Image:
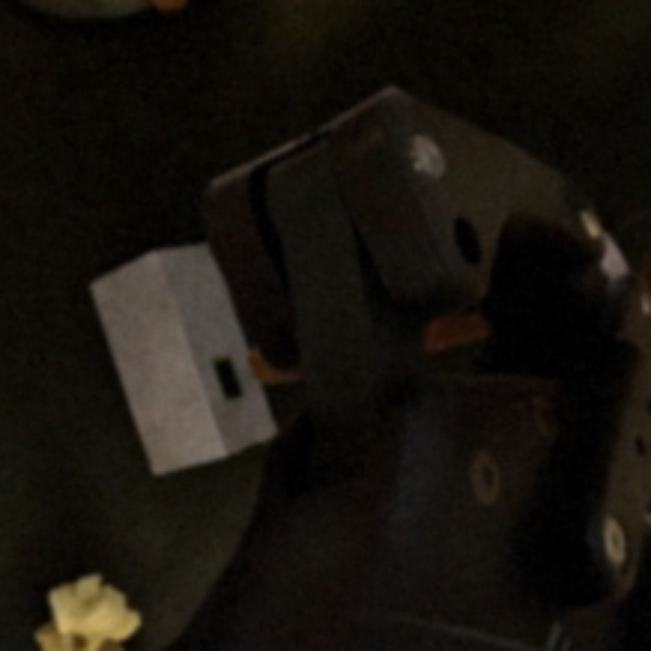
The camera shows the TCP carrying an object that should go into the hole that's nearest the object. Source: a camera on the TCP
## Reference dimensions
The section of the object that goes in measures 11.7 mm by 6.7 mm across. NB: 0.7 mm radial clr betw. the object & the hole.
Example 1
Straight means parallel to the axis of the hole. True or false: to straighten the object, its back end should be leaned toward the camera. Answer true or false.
false

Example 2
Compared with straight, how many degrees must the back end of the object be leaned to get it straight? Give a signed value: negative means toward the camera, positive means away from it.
+11.1°

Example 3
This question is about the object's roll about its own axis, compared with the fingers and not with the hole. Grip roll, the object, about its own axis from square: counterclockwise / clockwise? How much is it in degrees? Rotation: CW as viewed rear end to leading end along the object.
Hard to tell from this view: somewhere between 21.0° clockwise and 7.0° counterclockwise. I'd look again from closer, or from another side.

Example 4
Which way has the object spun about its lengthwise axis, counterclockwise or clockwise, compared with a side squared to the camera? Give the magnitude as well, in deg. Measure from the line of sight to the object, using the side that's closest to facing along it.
Can't tell exactly from this view: probably between 0.0° and 28.0° counterclockwise. I'd look again from closer, or from another side.

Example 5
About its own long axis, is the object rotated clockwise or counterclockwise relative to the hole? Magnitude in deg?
Can't tell exactly from this view: probably between 3.0° clockwise and 25.0° counterclockwise. I'd look again from closer, or from another side.

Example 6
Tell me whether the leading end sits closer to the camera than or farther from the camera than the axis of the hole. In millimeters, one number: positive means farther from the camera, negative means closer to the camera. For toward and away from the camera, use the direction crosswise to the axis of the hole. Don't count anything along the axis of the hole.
0.2

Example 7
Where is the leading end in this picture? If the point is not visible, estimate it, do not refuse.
(256, 366)

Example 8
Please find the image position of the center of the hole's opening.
(227, 378)

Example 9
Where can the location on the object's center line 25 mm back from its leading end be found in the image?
(312, 353)

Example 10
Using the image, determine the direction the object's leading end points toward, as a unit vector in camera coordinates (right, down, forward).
[-0.66, 0.28, 0.70]

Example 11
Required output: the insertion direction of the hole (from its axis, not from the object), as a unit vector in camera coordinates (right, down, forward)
[-0.75, 0.37, 0.54]

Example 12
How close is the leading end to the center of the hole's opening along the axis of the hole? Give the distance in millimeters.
12.1 mm

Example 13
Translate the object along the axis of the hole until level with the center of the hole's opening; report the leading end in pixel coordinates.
(227, 376)
